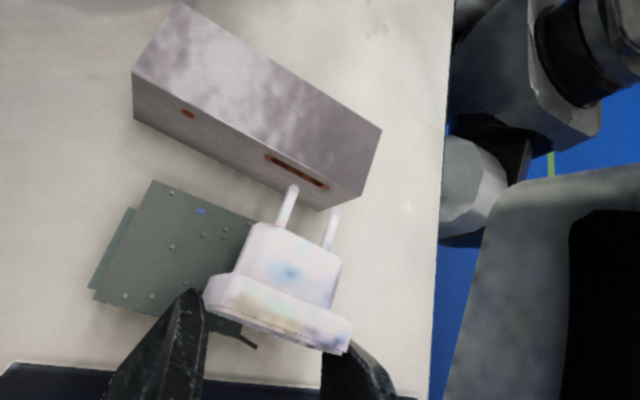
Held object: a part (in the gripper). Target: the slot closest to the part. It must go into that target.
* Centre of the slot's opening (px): (297, 172)
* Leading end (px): (316, 197)
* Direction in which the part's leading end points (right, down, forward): [0.30, -0.86, 0.41]
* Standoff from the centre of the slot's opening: 9.3 mm
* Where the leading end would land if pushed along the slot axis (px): (324, 176)
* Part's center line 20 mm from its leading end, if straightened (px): (297, 248)

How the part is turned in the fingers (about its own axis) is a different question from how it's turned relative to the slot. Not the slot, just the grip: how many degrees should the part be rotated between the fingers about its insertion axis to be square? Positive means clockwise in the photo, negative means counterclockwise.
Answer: -3°

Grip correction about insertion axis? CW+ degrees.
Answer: -3°

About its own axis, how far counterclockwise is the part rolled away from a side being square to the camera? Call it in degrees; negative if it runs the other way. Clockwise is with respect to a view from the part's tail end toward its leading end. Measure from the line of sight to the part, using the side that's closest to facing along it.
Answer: -24

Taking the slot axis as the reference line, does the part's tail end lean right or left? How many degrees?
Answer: 1° right

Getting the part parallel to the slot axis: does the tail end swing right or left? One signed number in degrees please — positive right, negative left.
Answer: -1

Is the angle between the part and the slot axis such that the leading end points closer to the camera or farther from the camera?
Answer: Farther

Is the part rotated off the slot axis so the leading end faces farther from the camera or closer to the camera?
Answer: Farther

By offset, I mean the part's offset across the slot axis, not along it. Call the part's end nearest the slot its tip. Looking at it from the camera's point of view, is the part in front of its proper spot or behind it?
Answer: front

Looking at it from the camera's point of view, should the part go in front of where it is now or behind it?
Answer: behind

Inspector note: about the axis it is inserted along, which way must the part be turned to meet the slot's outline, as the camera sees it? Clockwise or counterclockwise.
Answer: counterclockwise

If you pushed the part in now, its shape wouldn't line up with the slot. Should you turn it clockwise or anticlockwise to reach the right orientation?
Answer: Turn it anticlockwise.
